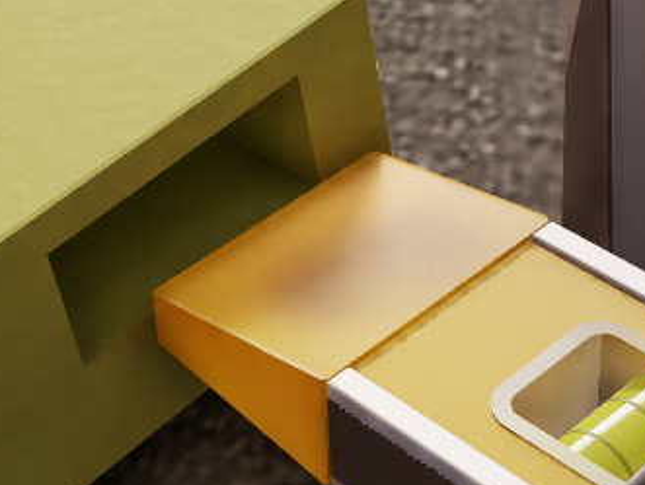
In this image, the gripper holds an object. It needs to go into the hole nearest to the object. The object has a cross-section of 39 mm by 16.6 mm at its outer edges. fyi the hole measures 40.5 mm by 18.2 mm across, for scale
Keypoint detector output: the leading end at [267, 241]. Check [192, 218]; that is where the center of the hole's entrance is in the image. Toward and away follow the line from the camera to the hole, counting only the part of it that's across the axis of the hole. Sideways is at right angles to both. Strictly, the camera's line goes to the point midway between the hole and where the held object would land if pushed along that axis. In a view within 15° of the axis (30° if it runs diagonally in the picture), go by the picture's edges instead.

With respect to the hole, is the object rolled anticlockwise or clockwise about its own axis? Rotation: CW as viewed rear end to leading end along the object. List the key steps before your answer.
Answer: Across its leading end, its midline runs from [152, 315] to [373, 172]
Matched to the hole, that would run from [154, 328] to [372, 160]
So it's rolled about 6° clockwise
Answer: clockwise
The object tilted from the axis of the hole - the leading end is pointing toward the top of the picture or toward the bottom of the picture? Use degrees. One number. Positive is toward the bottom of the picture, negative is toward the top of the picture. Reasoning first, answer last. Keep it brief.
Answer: Leading end at [267, 241]
50 mm back along its center line: [576, 432]
If it were straight, that would be at [575, 414]
The difference has a component of 15.4 px toward the bottom of the picture
At about 9.01 px/mm, that's 15.4 / 9.01 = 1.7 mm
Its rear end leans asin(1.7 / 50) = 2° that way, so its leading end points toward the top of the picture
Answer: -2
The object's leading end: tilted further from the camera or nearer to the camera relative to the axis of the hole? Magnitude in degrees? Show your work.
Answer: If it were straight, the object would be seen about 51° from end-on
It's seen about 54° from end-on
Its rear end leans 54 - 51 = 3° further from the camera, so its leading end points nearer to the camera
Answer: nearer, 3°
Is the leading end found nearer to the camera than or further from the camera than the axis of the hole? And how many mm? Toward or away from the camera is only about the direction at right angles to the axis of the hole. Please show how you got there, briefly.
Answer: Leading end at [267, 241], hole at [192, 218]
Gap along the axis ≈ 0.6 mm
Pushed straight in, it lands at [264, 239]
Its miss has a component of 73.2 px further from the camera
Scale that way ≈ 5.14 px/mm
Offset = 73.2 / 5.14 = 14.2 mm
Answer: further, 14.2 mm
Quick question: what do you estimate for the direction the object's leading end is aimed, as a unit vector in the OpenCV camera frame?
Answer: [-0.69, -0.40, 0.60]
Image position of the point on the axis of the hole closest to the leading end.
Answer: [195, 219]
